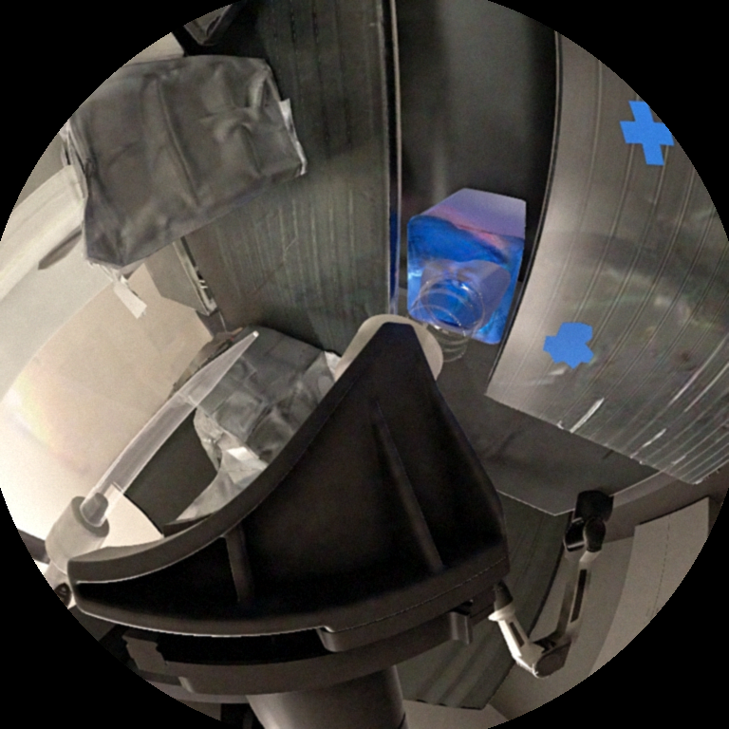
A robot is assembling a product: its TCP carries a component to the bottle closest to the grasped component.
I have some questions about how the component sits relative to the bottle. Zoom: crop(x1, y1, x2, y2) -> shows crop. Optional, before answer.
crop(360, 230, 560, 430)
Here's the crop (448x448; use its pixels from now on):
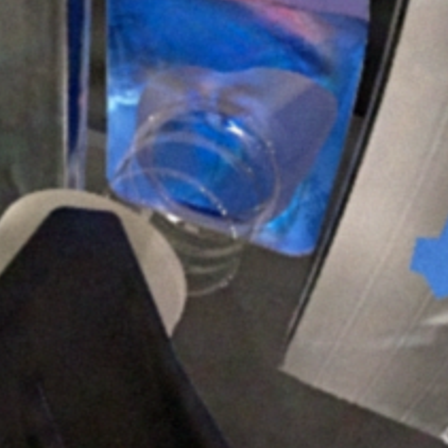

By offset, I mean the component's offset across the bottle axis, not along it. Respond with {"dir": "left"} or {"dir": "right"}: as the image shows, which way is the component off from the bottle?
{"dir": "left"}

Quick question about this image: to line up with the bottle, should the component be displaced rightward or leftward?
It should be displaced rightward.

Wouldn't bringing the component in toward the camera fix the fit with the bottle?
Yes

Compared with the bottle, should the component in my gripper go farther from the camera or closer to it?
It should go closer to the camera.

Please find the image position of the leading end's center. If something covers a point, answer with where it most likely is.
(88, 270)

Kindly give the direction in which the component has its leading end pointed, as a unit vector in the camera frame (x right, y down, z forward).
[0.44, -0.71, 0.55]

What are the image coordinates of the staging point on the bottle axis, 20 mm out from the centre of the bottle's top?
(129, 302)

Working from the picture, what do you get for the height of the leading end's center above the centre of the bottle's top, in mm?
15 mm

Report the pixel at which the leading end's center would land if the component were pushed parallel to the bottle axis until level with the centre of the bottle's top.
(118, 225)
